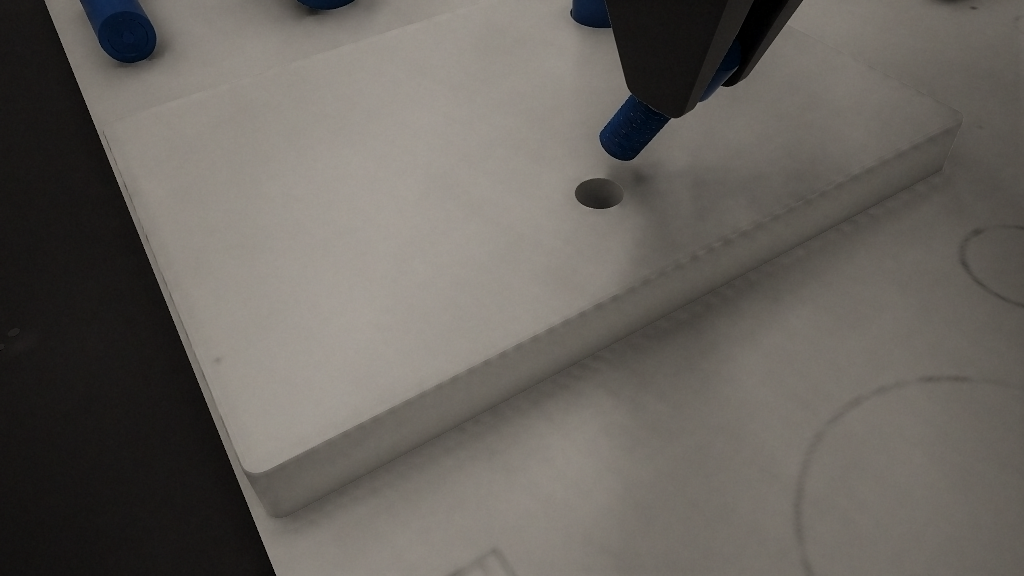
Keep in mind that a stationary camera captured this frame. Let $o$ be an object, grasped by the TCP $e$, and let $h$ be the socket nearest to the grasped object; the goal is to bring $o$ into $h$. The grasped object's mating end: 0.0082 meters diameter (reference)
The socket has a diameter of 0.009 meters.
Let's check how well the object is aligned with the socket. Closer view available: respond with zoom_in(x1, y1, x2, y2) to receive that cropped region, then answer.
zoom_in(520, 80, 680, 240)
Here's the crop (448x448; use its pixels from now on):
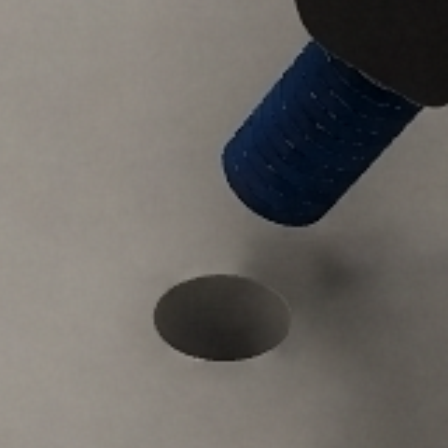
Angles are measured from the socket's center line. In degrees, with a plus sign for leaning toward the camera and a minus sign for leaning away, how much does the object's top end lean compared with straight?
+13°
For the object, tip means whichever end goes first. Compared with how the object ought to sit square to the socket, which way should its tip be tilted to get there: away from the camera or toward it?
Toward it
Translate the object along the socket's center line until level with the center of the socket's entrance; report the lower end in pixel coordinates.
(270, 247)
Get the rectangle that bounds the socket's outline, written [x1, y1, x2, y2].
[155, 274, 290, 359]
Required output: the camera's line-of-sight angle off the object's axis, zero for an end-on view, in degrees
49°
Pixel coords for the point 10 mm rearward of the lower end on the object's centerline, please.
(354, 89)
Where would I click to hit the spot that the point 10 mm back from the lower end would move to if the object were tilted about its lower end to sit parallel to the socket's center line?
(281, 50)
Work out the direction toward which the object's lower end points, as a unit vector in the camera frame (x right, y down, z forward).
[-0.39, 0.43, 0.81]
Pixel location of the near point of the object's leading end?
(266, 226)
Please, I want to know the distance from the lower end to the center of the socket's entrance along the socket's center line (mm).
5.5 mm
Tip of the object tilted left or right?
Left
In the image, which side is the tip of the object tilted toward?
Left
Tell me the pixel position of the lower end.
(274, 181)
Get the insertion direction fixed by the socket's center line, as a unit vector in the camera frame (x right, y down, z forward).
[0.05, 0.70, 0.71]
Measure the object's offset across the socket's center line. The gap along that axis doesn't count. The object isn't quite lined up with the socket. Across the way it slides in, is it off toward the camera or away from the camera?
away
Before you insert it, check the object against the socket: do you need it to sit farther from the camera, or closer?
Closer
